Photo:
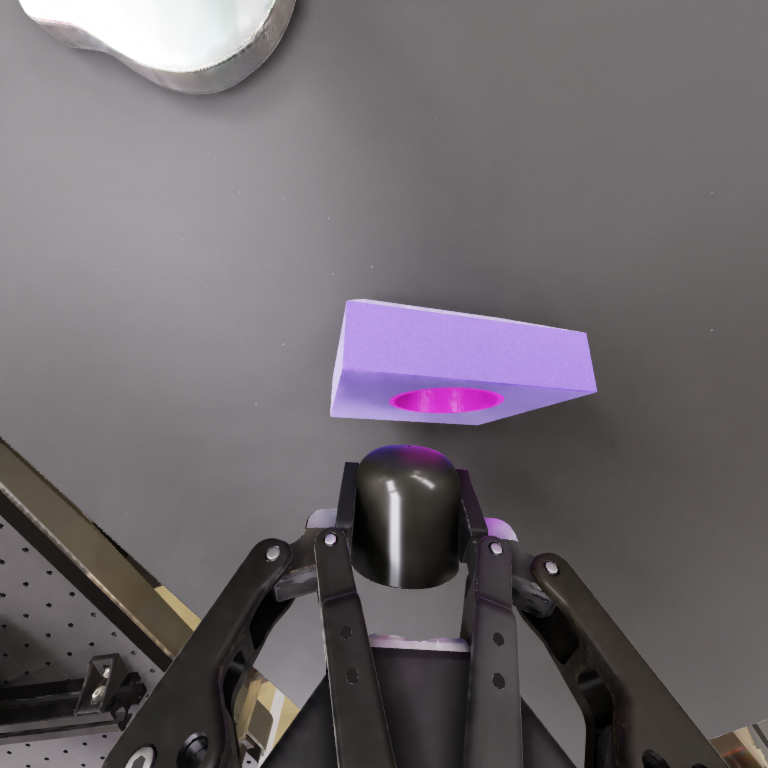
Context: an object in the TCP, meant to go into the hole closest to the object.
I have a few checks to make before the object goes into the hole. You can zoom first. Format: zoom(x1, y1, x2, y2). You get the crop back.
zoom(290, 360, 580, 650)
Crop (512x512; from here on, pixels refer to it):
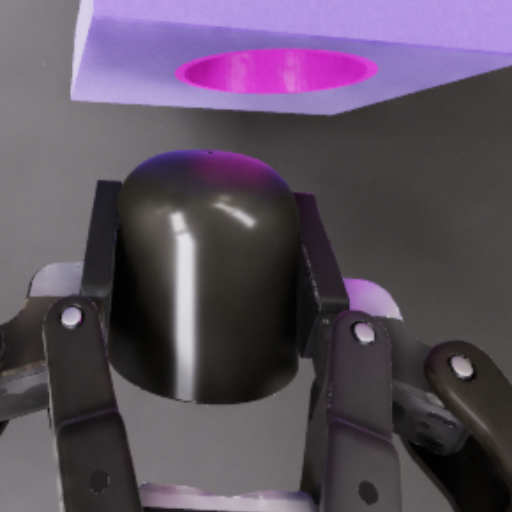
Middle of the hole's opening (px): (272, 75)
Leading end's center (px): (208, 151)
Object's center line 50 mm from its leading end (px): (201, 337)
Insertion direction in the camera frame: [0.02, -0.96, 0.28]
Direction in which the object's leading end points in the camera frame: [0.05, -0.99, 0.09]
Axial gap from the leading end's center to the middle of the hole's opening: 0.0224 m
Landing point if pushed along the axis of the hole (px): (208, 74)
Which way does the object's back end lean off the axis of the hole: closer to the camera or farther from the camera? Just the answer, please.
Farther
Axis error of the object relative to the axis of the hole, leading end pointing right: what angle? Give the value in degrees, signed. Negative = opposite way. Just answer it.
3
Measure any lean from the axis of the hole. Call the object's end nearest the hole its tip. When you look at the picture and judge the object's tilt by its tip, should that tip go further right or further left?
The tip should go further left.
